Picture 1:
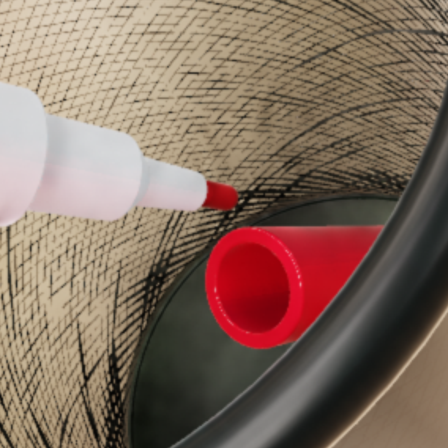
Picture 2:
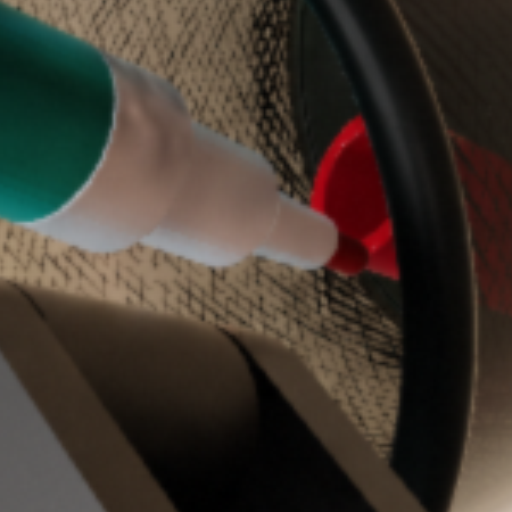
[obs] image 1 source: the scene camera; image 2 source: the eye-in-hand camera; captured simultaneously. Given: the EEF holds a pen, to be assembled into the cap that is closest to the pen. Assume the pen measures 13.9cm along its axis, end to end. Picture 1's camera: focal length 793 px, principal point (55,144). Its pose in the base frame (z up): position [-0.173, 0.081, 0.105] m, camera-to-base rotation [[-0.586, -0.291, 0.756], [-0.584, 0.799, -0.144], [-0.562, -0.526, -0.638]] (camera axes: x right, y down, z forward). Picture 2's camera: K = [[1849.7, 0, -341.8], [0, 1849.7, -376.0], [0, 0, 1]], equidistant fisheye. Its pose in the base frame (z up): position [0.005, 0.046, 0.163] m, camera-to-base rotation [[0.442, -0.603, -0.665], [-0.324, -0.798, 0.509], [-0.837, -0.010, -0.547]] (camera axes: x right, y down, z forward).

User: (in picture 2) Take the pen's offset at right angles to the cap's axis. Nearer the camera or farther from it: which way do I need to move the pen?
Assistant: Farther from it.

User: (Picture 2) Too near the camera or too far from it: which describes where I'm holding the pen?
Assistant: Too near the camera.

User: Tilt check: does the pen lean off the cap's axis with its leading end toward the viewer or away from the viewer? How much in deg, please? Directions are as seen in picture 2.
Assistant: 11 degrees away

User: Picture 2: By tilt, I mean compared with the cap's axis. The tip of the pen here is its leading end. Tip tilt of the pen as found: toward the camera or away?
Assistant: As found, the tip is tilted 11° away from the camera.

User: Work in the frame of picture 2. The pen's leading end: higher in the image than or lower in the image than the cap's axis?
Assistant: Lower
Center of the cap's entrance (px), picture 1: (250,287)
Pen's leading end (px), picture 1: (233,199)
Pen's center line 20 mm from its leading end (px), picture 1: (114,176)
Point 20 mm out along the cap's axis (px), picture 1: (147,301)
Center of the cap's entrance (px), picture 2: (363,181)
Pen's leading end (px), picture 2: (360,260)
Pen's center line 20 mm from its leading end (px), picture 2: (230,208)
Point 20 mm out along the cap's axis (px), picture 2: (216,121)
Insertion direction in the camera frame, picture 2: [0.88, 0.43, 0.20]
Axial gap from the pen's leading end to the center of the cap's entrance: 4.4 mm
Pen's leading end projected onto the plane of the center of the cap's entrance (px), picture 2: (392,272)
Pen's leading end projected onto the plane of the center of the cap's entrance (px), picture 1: (254,198)

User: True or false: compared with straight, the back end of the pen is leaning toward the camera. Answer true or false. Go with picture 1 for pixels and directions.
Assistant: false
